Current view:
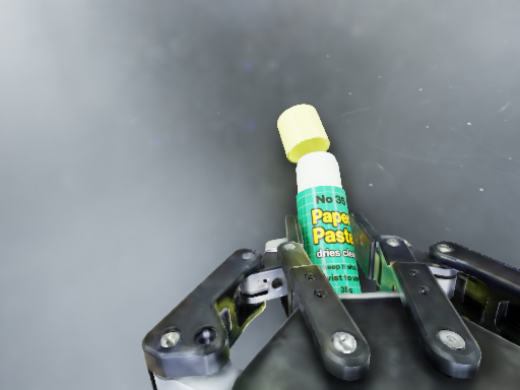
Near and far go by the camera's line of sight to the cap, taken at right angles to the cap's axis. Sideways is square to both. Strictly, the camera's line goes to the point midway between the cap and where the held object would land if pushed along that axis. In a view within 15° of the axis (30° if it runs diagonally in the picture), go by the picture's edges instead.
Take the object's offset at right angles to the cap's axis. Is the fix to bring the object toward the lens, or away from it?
Away from the lens, 4.1 mm.
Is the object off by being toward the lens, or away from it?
Toward the lens, 4.1 mm.
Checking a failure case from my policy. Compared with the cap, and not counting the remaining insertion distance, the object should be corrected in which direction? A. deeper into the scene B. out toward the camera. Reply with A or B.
A
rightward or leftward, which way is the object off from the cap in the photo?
rightward
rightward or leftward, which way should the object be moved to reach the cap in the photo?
leftward
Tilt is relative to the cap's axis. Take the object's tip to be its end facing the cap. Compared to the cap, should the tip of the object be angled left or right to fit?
Left.
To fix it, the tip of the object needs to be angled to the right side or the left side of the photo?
It needs to be angled to the left side.
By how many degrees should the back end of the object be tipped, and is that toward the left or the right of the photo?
12°, toward the right.
